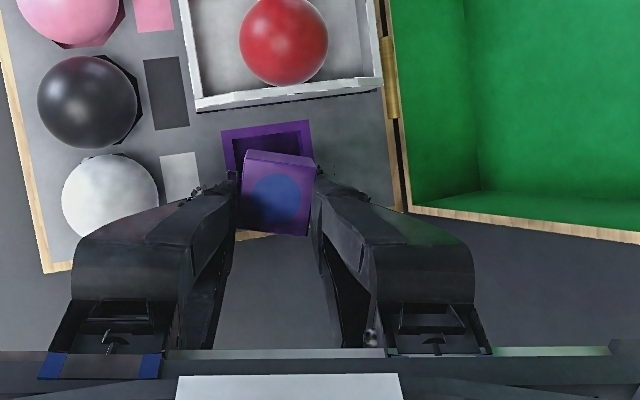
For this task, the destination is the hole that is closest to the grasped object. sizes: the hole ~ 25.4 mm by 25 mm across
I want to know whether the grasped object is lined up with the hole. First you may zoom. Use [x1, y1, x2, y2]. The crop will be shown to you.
[140, 50, 350, 260]
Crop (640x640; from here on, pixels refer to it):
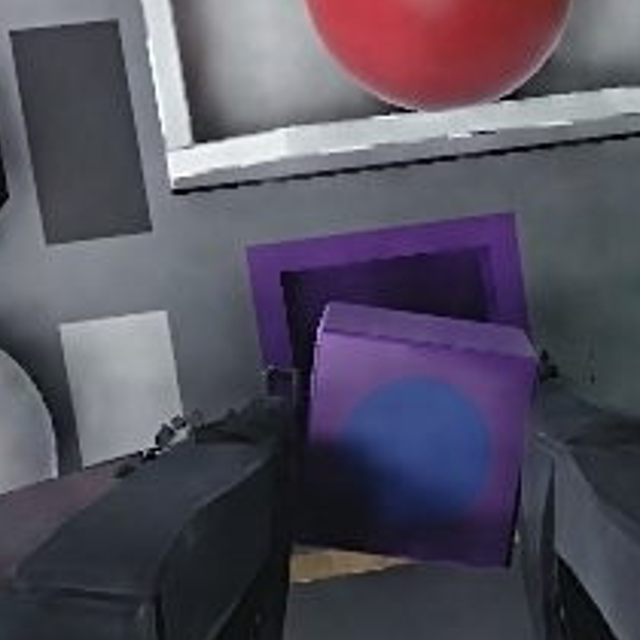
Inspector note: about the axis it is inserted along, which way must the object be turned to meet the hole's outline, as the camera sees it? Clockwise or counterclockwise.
counterclockwise
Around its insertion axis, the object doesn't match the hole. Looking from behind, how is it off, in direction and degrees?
Clockwise by 15°
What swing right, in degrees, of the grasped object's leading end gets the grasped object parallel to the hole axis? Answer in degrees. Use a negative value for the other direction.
-7
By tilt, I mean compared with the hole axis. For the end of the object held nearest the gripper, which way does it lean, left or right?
left
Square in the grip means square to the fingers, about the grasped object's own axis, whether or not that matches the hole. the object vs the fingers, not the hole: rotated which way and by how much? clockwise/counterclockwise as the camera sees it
clockwise, 7°
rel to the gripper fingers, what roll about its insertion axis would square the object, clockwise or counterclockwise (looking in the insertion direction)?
counterclockwise
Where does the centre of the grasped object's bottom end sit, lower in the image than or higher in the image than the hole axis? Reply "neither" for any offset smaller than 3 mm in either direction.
Lower
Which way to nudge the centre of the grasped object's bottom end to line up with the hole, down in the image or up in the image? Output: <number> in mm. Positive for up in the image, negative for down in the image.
4.7
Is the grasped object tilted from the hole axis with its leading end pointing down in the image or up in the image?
Up
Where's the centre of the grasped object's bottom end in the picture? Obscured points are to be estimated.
[413, 411]
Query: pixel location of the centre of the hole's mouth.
[400, 363]
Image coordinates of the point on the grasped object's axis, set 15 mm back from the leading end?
[415, 438]
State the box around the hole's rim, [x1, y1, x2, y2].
[279, 246, 517, 482]
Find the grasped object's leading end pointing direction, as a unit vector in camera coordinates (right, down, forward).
[-0.09, -0.21, 0.97]
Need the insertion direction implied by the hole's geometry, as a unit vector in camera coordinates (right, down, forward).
[-0.21, -0.10, 0.97]
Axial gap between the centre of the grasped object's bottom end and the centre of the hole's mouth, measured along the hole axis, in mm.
Can't tell exactly from nearly end-on: probably 9 to 30 mm. A side view would settle it.
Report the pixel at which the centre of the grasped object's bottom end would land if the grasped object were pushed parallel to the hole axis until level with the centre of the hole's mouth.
[399, 403]
